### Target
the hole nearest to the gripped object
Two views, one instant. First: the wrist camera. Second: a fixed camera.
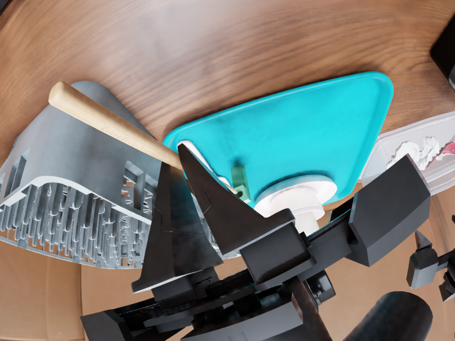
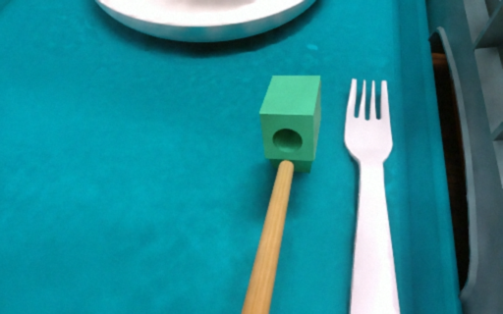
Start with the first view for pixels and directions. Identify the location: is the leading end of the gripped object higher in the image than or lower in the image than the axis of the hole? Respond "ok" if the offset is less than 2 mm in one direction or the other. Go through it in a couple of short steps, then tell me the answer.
Leading end at (235, 192), hole at (238, 193)
Gap along the axis ≈ 11.9 mm
Pushed straight in, it lands at (237, 193)
Its miss has a component of 0.3 px up in the image
Scale that way ≈ 0.75 px/mm
Offset = 0.3 / 0.75 = 0.4 mm
Final answer: ok
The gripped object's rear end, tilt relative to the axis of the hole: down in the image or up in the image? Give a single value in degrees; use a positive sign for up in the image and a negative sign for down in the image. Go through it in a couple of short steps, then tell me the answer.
Leading end at (235, 192)
50 mm back along its center line: (225, 186)
If it were straight, that would be at (225, 184)
The difference has a component of 1.7 px down in the image
At about 0.95 px/mm, that's 1.7 / 0.95 = 1.8 mm
Its rear end leans asin(1.8 / 50) = 2° that way, so its leading end points up in the image
Final answer: -2
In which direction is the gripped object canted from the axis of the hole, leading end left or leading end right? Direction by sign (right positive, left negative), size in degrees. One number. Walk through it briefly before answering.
Leading end at (235, 192)
50 mm back along its center line: (225, 186)
If it were straight, that would be at (225, 184)
The difference has a component of 0.3 px left
At about 0.93 px/mm, that's 0.3 / 0.93 = 0.3 mm
Its rear end leans asin(0.3 / 50) = 0° that way
Final answer: 0
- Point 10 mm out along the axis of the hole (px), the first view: (237, 192)
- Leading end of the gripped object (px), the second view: (286, 164)
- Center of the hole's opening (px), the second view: (287, 140)
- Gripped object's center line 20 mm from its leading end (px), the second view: (277, 206)
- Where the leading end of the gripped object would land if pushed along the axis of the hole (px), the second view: (291, 143)
